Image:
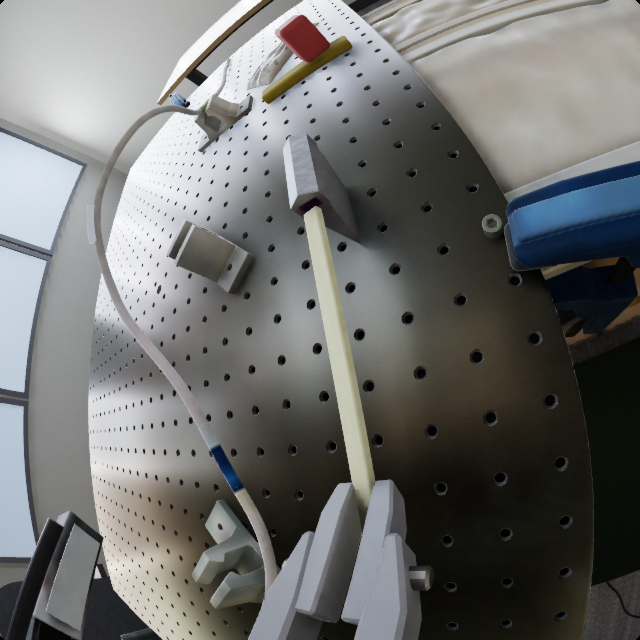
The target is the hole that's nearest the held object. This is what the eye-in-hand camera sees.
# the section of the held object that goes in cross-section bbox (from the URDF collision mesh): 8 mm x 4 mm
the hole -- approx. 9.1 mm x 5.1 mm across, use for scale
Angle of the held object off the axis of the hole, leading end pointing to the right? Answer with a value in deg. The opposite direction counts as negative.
-1

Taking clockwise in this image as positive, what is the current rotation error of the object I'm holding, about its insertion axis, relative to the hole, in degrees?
-9°

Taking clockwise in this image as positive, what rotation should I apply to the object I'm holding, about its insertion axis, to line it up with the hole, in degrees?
+9°

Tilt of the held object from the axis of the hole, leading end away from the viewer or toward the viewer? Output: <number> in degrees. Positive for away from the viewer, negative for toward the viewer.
-5
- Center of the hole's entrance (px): (310, 205)
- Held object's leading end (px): (312, 211)
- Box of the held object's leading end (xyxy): [303, 205, 321, 216]
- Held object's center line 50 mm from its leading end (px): (334, 324)
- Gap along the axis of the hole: 2.9 mm
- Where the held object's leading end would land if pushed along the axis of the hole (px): (311, 206)
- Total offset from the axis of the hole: 0.6 mm
